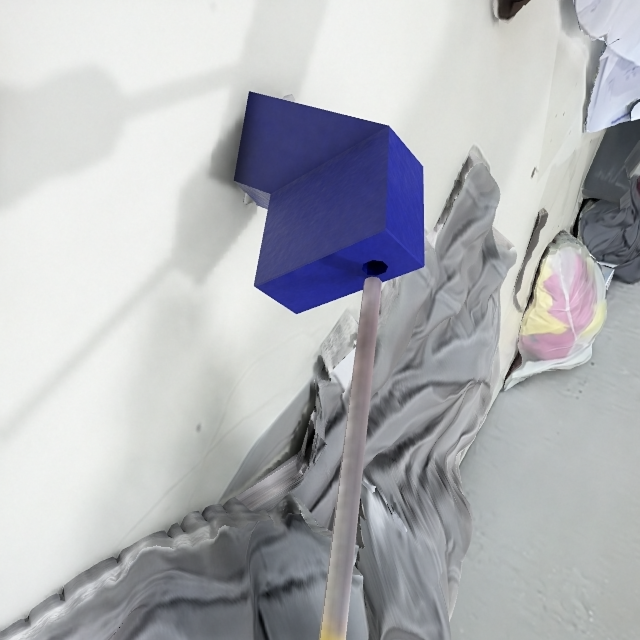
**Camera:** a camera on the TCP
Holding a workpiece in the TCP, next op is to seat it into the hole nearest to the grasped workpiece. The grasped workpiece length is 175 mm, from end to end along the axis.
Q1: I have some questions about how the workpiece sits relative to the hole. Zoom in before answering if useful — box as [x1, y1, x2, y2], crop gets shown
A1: [290, 230, 440, 380]
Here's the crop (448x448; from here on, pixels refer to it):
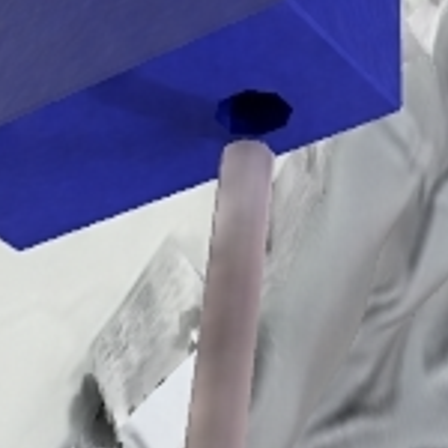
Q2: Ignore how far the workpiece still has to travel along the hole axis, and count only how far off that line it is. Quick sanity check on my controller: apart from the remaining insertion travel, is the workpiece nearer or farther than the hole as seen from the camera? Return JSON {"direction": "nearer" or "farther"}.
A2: {"direction": "farther"}
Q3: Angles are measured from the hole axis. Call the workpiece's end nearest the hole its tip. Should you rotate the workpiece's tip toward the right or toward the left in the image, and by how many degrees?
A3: Toward the left, 4°
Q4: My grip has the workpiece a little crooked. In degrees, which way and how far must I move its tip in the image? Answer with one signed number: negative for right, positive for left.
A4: 4°
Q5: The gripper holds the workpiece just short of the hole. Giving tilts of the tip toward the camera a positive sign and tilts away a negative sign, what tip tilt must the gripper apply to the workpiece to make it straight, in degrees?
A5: +5°
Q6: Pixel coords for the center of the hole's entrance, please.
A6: (253, 113)
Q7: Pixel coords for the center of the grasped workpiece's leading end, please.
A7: (247, 156)
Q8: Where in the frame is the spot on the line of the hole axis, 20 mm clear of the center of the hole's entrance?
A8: (243, 315)
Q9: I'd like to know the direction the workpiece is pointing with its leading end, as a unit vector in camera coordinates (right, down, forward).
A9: [0.16, -0.81, 0.56]
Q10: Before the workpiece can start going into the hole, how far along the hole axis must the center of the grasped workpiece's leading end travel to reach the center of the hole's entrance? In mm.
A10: 3 mm
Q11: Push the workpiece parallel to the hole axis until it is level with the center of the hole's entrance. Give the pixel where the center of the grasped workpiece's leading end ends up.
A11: (249, 128)
